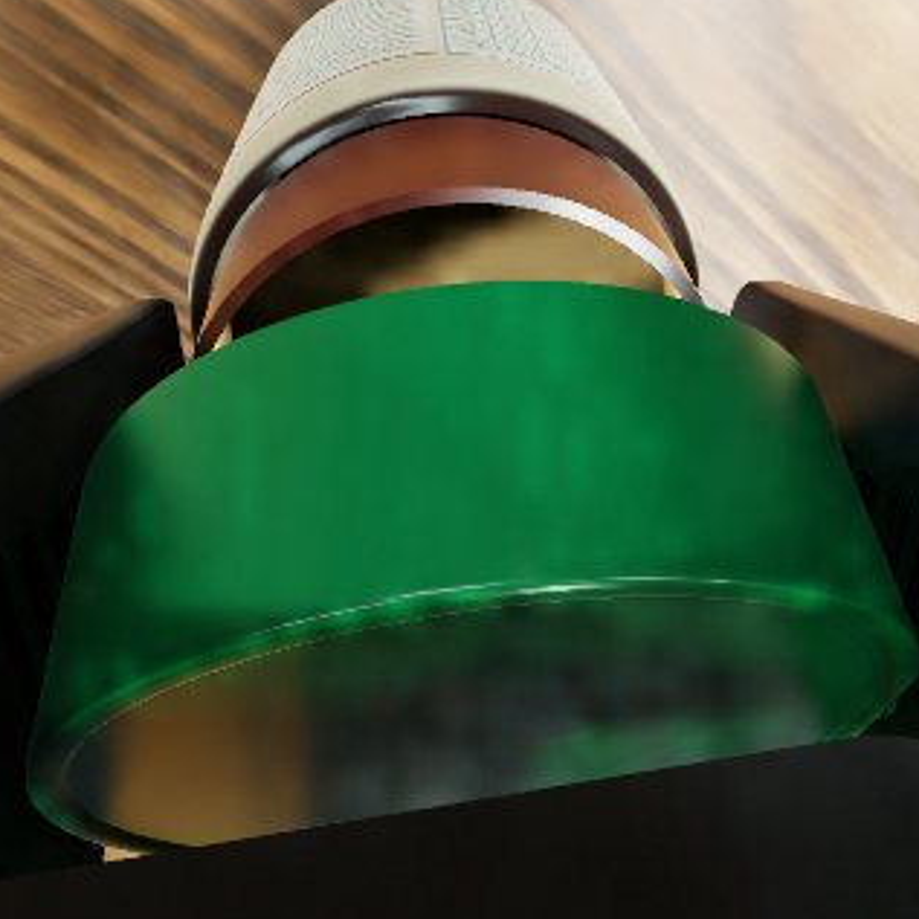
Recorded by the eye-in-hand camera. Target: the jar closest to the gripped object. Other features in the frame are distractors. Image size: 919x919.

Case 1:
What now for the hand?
Swing the gripped object's back end 18 degrees nearer to the camera, pivoting on its leading end. Move the gripped object 2.5 mm further from the camera. Then push it straight on.
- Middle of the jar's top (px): (463, 431)
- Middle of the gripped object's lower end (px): (469, 509)
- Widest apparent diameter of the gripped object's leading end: 747 px
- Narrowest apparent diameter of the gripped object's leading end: 356 px
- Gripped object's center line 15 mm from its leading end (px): (487, 686)
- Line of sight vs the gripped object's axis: 64 degrees
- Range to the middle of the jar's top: 10.1 cm
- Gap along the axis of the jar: 13.4 mm
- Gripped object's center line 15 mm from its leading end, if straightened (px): (484, 656)
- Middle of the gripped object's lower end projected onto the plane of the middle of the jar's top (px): (460, 414)
